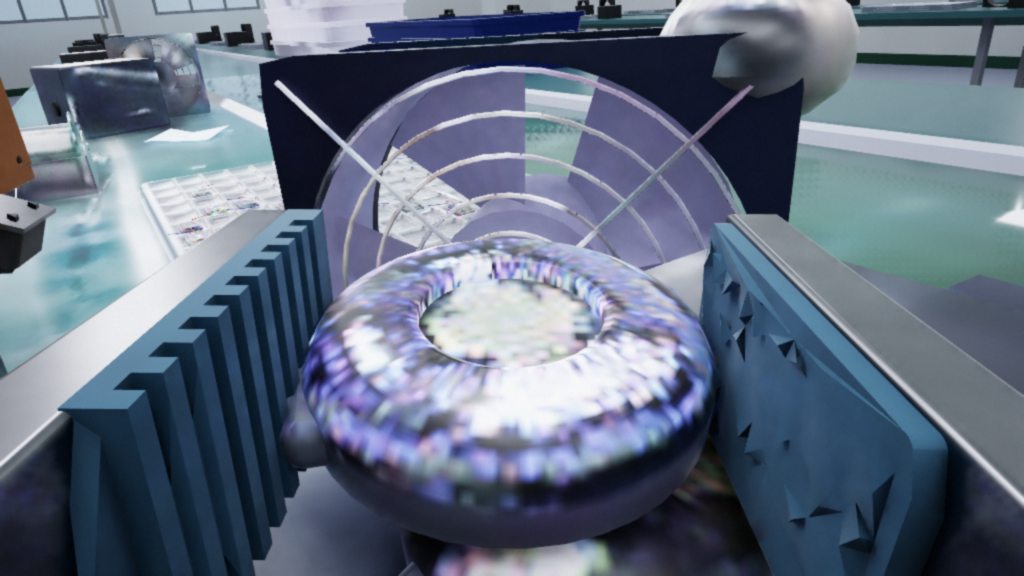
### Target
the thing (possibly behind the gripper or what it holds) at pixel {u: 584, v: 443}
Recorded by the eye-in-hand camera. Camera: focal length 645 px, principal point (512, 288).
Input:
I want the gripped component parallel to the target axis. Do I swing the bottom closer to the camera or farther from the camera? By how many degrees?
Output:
7 degrees closer
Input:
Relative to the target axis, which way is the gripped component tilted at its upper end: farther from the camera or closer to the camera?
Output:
closer
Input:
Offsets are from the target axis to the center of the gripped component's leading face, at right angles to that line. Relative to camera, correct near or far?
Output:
Near
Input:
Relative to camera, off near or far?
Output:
Far
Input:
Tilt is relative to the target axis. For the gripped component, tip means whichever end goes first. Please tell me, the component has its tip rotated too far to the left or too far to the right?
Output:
Too far to the left.
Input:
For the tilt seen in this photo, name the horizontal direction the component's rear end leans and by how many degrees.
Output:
Right, 4°
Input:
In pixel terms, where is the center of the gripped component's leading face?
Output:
(509, 392)
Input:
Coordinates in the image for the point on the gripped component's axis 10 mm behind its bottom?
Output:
(510, 321)
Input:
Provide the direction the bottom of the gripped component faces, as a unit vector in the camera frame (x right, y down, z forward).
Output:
[-0.01, 0.86, 0.52]
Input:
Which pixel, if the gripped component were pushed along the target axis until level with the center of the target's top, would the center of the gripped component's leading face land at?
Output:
(512, 434)
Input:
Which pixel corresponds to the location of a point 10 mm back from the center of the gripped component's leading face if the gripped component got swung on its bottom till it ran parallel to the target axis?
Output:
(503, 316)
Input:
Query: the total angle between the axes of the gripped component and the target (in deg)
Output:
9
